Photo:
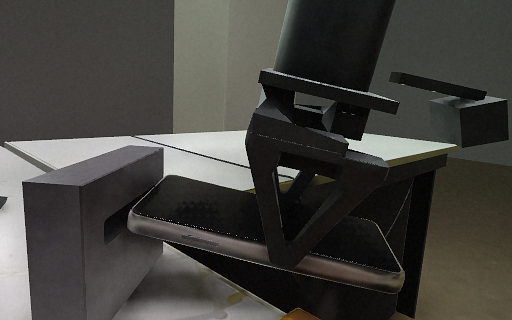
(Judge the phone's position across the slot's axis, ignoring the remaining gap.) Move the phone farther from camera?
No
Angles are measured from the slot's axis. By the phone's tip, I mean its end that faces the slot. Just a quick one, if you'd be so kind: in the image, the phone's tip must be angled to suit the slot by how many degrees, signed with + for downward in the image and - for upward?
+9°
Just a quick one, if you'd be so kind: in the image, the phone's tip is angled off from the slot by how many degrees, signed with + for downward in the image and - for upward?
-9°
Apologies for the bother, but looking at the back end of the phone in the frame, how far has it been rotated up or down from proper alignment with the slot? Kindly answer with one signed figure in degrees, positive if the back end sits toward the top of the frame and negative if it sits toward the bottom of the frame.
-9°
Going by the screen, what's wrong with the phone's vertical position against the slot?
It's high
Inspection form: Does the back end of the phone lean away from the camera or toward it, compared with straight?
The back end leans 4° away from the camera.
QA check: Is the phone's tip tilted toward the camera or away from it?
The tip is tilted 4° toward the camera.
